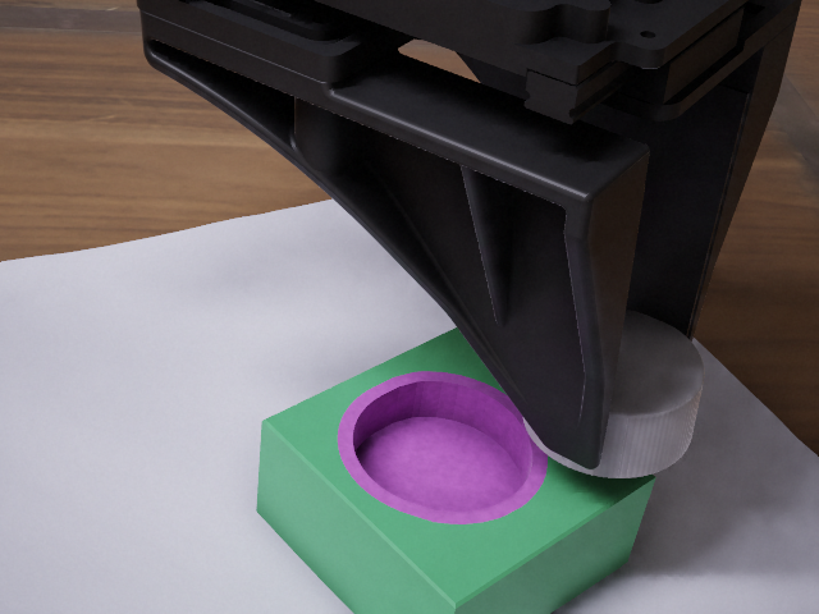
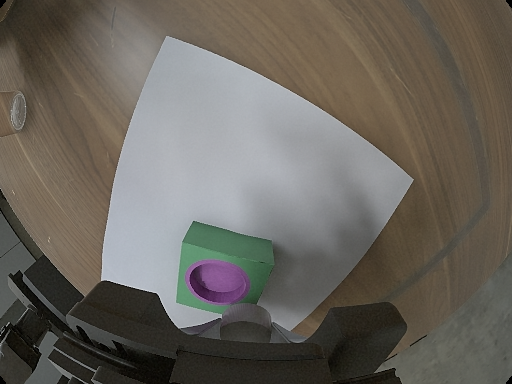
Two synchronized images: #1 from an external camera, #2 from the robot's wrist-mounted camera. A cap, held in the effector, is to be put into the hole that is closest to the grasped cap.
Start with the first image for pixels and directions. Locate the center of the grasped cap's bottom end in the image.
(610, 420)
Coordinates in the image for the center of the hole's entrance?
(443, 442)
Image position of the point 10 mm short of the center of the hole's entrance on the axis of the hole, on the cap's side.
(449, 409)
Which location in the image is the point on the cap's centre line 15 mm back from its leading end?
(619, 368)
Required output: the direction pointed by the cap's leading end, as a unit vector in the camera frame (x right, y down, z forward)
[-0.03, 0.80, 0.59]
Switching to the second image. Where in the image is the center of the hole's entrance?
(217, 284)
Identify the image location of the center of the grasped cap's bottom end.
(247, 319)
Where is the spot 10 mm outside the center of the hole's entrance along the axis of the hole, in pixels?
(215, 294)
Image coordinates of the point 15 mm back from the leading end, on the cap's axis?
(246, 334)
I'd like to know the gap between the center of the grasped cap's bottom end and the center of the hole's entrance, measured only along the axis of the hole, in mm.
9.2 mm
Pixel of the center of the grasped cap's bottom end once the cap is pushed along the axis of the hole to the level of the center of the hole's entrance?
(247, 310)
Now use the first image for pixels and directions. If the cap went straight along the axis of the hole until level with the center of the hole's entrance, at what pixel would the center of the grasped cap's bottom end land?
(601, 450)
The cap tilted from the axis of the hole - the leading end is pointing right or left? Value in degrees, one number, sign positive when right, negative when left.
+5
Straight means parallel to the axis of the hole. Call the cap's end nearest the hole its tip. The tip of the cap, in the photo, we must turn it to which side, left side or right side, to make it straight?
left
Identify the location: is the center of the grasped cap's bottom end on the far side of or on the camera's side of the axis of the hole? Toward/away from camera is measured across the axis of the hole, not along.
far side
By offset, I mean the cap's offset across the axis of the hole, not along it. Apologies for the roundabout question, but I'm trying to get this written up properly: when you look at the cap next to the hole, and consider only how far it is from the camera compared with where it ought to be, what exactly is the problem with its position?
It's too far from the camera
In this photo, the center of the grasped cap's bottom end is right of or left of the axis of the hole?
right
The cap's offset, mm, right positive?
34.4 mm
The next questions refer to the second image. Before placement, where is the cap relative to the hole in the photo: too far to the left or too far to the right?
It's too far to the right.
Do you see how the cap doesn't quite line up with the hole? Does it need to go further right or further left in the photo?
It needs to go further left.
